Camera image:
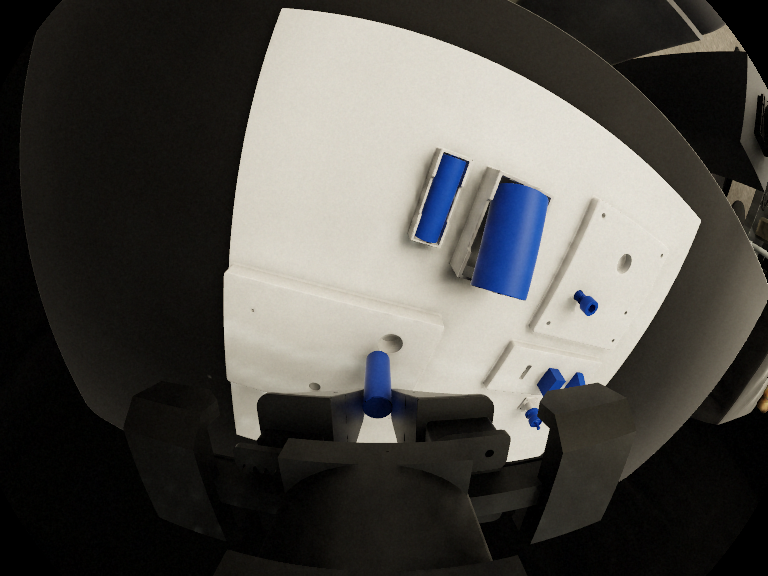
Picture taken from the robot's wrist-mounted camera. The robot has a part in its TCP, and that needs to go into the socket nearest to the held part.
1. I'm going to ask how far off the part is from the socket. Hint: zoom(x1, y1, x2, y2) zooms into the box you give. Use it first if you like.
zoom(290, 300, 440, 450)
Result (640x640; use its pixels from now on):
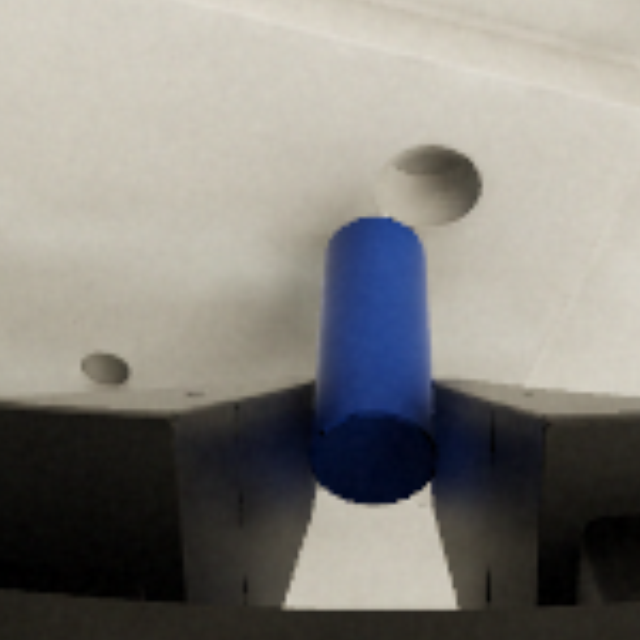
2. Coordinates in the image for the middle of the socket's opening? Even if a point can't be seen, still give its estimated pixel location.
[428, 188]
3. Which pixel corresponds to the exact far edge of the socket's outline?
[428, 228]
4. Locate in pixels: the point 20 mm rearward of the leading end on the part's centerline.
[374, 331]
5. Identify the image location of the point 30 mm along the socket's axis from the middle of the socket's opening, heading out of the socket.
[435, 320]
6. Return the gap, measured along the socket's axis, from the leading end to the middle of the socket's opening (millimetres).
8.5 mm
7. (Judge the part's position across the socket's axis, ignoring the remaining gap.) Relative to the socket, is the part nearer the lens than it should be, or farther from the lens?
Farther
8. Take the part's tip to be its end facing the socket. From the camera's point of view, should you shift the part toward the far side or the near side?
The near side
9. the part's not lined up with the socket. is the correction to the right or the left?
to the right
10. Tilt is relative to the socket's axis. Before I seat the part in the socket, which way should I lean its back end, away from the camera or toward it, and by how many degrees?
Away from the camera, by 10 degrees.
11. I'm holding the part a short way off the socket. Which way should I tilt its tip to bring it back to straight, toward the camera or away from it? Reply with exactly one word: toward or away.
toward
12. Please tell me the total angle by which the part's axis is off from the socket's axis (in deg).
10°
